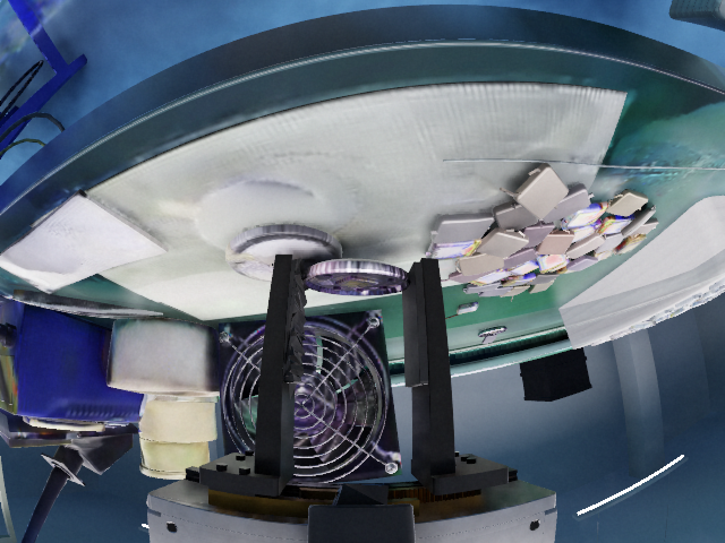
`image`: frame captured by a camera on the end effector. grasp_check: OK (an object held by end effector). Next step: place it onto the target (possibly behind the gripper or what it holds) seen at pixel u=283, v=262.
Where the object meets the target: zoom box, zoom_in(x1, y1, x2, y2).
zoom_in(100, 20, 520, 440)
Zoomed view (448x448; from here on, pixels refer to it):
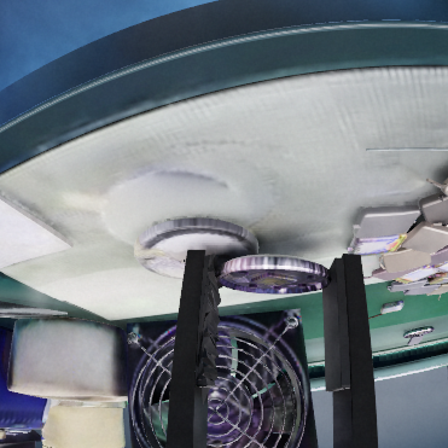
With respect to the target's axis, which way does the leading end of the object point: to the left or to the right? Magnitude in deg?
right, 7°
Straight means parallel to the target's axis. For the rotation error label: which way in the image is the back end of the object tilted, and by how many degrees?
Left, 7°
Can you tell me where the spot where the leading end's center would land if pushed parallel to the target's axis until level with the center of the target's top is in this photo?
[271, 249]
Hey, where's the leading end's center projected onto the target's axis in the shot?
[196, 276]
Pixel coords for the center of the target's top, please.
[196, 258]
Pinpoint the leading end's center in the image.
[273, 267]
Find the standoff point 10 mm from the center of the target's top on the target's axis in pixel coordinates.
[196, 282]
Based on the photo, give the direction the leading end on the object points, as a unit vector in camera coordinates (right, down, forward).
[0.02, -0.96, 0.26]
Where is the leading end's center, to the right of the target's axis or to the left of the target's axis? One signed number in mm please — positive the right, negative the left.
30.0
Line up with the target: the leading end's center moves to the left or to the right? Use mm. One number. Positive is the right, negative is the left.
-30.0
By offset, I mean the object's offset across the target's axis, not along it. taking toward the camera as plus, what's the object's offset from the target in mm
+4.3 mm
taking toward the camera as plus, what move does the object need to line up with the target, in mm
-4.3 mm
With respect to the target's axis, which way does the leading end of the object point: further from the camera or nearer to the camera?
nearer
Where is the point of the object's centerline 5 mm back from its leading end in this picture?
[273, 279]
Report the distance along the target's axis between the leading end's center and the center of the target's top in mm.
7.6 mm
